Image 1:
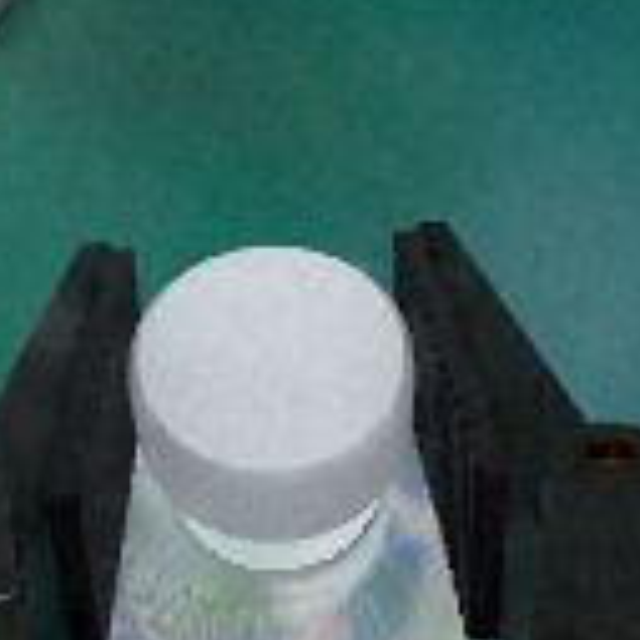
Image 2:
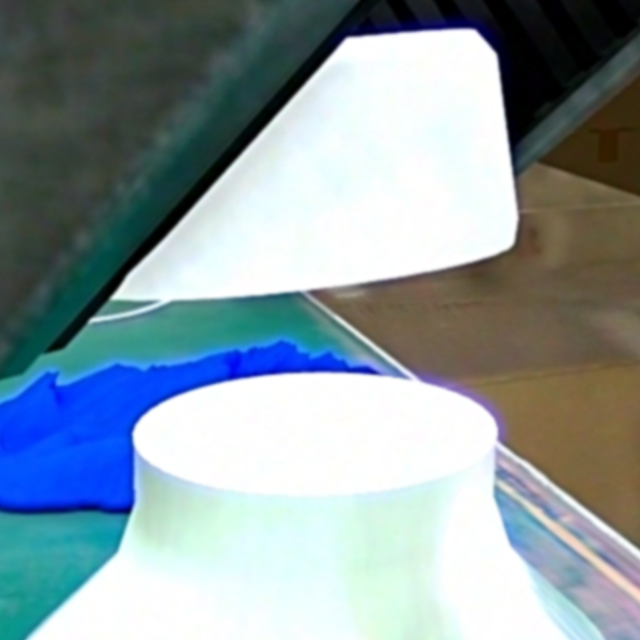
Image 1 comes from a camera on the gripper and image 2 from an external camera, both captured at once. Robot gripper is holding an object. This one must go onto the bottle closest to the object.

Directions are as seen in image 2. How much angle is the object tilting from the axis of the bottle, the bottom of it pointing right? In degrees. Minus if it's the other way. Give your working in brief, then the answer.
Bottom at (299, 263)
10 mm back along its center line: (285, 140)
If it were straight, that would be at (297, 141)
The difference has a component of 12.3 px left
At about 12.47 px/mm, that's 12.3 / 12.47 = 1.0 mm
Its back end leans asin(1.0 / 10) = 6° that way, so its bottom points right
Answer: 6
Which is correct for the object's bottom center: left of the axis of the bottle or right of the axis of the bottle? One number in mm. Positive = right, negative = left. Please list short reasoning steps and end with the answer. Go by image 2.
Bottom at (299, 263), bottle at (315, 427)
Gap along the axis ≈ 13.7 mm
Pushed straight on, it lands at (302, 422)
Its miss has a component of 13.5 px left
Scale that way ≈ 11.95 px/mm
Offset = 13.5 / 11.95 = 1.1 mm
Answer: -1.1
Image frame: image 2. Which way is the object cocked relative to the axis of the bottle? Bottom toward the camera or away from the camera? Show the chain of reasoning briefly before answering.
If it were straight, the object would be seen about 77° from end-on
It's seen about 84° from end-on
Its back end leans 84 - 77 = 7° away from the camera, so its bottom points toward the camera
Answer: Toward
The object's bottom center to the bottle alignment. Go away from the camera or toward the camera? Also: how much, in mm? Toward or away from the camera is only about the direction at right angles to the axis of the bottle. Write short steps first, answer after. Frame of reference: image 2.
Image 2: bottom at (299, 263), bottle at (315, 427)
Image 1: bottom at (274, 422), bottle at (277, 468)
Let g be the gap along the axis, d the offset away from image 2's camera, and s the offset to the right in image 2
s ≈ -1.1 mm
In image 2 it looks 13.4 mm out along the axis: 0.94 g + 0.33 d = 13.4
In image 1 it looks 0.2 mm across the axis (right is positive): 0.76 d + 0.65 s = 0.2
Solving: g = 13.8 mm, d = 1.2 mm
Answer: Toward, 1.2 mm
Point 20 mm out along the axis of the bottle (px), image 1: (272, 417)
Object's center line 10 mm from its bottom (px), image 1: (272, 382)
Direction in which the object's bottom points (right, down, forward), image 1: [0.07, 0.63, 0.77]
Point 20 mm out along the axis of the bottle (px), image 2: (312, 189)
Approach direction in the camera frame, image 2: [0.00, 0.97, 0.26]
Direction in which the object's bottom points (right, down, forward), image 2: [0.11, 0.98, 0.15]
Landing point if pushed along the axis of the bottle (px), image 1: (277, 456)
